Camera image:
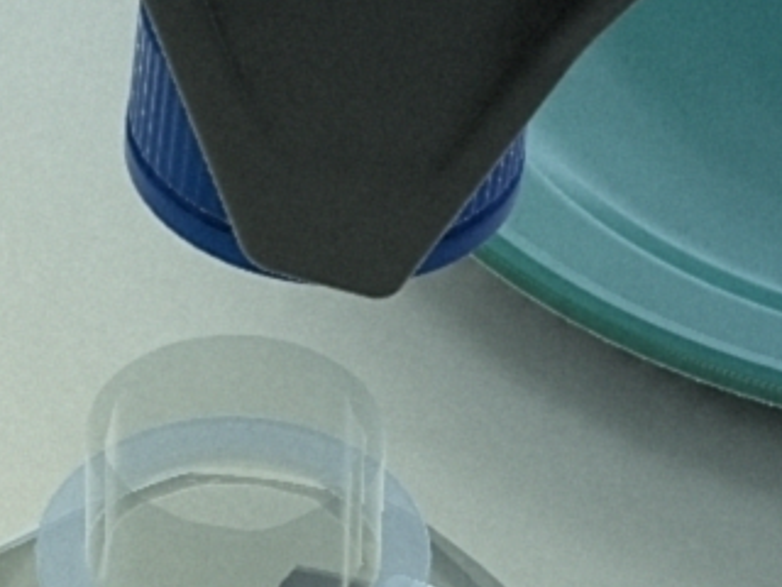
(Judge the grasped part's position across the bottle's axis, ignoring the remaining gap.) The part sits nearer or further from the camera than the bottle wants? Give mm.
Further, 0.8 mm.
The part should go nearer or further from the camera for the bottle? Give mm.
Nearer, 0.8 mm.
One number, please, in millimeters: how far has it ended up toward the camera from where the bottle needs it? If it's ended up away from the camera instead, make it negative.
-0.8 mm
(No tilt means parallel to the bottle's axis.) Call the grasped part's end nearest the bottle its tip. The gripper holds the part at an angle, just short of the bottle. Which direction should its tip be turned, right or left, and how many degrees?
Right, 4 degrees
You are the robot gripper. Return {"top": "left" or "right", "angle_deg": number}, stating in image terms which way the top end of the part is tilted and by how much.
{"top": "right", "angle_deg": 4}
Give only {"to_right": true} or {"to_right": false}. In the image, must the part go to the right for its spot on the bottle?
{"to_right": false}
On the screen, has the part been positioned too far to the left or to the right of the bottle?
It has been positioned too far to the right.
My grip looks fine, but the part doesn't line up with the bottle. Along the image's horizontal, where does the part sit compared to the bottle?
To the right of it.
